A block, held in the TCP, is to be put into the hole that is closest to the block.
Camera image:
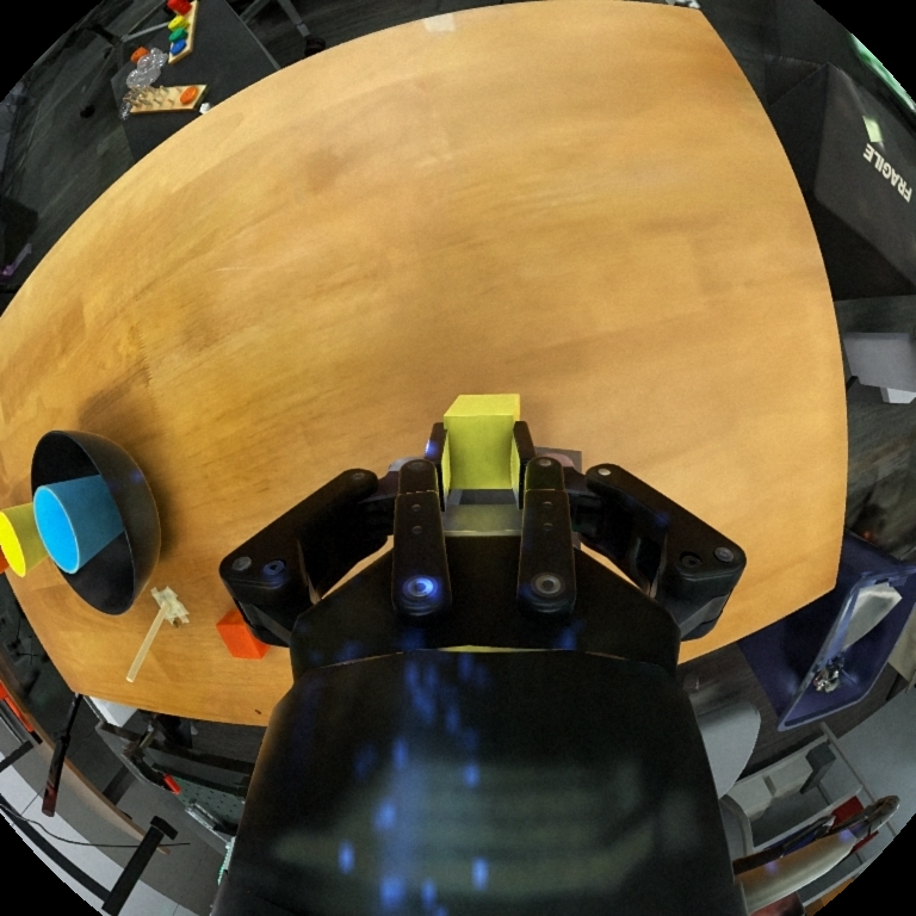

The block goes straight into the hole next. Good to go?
No. Swing the block's rear end 18 degrees toward the viewer, pivoting on its leading end. Then guide it straight in.
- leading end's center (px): (485, 474)
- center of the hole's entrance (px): (486, 479)
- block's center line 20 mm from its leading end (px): (484, 433)
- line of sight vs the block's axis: 61 degrees
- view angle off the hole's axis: 43 degrees
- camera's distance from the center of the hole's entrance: 18.5 cm
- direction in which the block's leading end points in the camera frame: [0.05, 0.90, 0.44]
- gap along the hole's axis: 3.8 mm
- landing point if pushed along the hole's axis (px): (485, 479)
